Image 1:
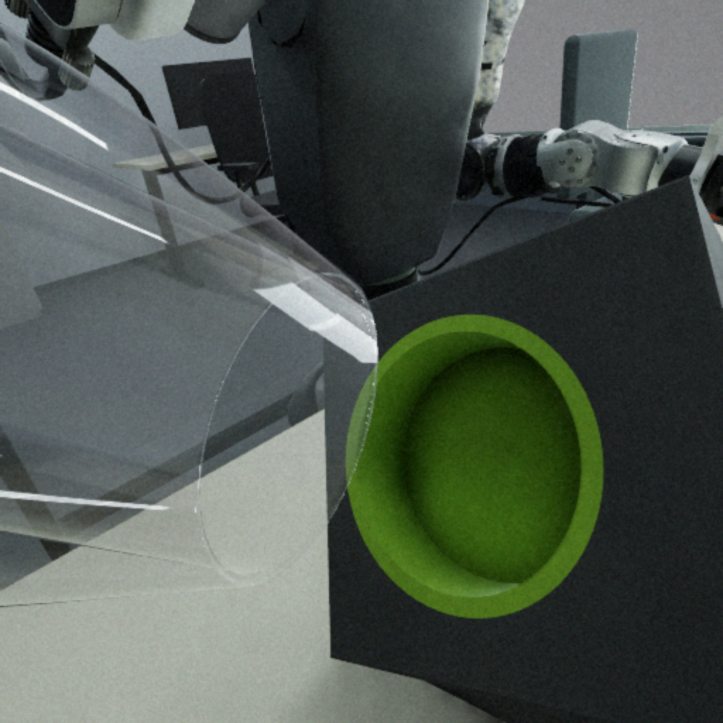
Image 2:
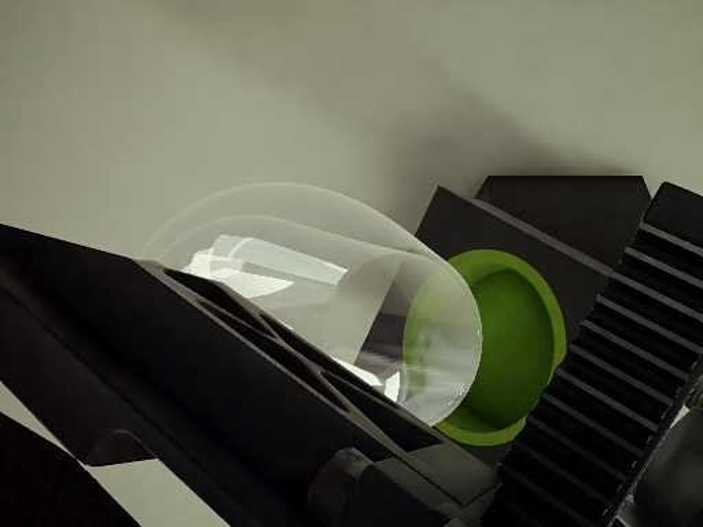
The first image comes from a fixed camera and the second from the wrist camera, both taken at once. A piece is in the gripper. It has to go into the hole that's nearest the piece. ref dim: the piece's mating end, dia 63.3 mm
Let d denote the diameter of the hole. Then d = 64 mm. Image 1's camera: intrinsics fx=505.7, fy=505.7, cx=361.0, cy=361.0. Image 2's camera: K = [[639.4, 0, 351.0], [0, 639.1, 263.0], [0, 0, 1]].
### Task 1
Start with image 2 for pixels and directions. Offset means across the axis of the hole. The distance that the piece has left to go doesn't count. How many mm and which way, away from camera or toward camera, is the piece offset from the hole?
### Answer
6.9 mm toward the camera.
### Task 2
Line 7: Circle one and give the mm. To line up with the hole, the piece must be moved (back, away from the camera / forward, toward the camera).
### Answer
Back, away from the camera, 6.9 mm
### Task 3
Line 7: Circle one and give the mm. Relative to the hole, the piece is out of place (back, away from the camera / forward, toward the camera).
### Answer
Forward, toward the camera, 6.9 mm
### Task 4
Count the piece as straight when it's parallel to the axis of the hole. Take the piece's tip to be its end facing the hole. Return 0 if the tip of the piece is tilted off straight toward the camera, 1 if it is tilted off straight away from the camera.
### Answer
1
